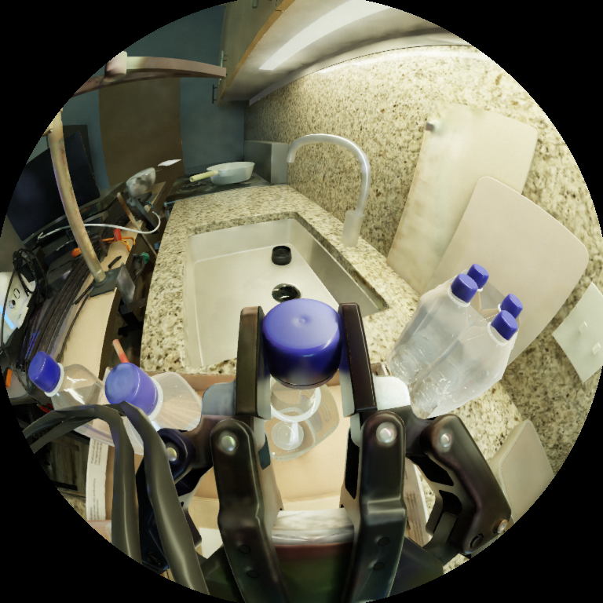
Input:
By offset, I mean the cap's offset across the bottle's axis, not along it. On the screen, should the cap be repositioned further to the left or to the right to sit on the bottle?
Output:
It should be repositioned further to the left.

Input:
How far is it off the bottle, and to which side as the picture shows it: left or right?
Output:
2.8 mm to the right

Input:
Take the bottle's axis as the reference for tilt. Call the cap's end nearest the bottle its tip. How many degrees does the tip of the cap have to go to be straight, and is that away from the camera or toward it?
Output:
6.6°, away from the camera

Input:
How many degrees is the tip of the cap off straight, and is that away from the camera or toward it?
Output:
6.6°, toward the camera

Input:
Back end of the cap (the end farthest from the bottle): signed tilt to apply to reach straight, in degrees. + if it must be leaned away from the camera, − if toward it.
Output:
-6.6°

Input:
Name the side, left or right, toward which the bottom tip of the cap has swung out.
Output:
right

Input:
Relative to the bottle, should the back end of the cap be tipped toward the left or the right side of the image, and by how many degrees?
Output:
Toward the right side, 6.3 degrees
